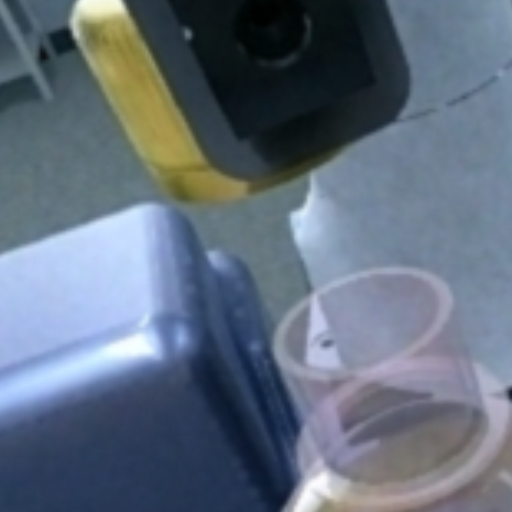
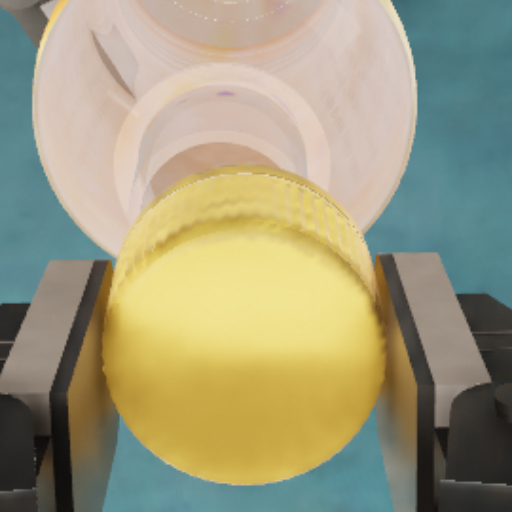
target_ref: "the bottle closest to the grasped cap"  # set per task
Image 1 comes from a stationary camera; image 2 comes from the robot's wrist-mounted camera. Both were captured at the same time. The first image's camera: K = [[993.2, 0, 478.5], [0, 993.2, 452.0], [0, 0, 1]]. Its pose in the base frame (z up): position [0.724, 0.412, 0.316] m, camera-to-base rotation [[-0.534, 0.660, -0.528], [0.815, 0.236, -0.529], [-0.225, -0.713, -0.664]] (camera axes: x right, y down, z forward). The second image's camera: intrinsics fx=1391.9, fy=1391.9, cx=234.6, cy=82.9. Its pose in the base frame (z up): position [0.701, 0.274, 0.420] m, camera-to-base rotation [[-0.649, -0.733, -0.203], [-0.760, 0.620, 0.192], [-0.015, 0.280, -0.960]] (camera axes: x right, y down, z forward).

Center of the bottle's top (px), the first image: (361, 319)
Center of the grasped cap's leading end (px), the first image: (274, 130)
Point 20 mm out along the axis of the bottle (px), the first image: (311, 187)
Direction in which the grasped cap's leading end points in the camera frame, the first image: [0.29, 0.69, 0.66]
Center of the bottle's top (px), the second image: (220, 218)
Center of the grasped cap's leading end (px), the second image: (244, 289)
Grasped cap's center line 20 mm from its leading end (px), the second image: (244, 358)
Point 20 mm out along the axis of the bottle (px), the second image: (215, 279)
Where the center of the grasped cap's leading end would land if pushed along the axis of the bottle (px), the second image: (245, 206)
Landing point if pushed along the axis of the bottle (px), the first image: (344, 310)

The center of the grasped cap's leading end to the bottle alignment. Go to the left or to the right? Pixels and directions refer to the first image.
Right

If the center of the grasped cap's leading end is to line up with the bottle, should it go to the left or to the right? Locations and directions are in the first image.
Right

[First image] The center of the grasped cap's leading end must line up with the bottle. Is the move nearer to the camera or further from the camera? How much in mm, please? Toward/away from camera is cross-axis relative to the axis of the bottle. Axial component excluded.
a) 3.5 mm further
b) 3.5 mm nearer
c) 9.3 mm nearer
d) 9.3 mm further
b

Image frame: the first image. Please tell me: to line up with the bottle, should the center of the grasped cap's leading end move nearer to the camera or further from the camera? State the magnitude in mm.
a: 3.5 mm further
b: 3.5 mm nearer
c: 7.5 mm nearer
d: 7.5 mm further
b

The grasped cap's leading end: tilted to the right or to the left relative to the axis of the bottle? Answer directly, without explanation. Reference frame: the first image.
Right

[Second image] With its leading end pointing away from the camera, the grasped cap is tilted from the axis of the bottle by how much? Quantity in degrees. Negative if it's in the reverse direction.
+4

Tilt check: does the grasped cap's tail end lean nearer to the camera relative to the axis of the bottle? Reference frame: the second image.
Yes

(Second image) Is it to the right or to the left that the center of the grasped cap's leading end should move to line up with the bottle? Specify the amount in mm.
Left, 3.4 mm

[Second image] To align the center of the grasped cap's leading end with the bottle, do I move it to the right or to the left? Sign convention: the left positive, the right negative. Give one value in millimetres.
+3.4
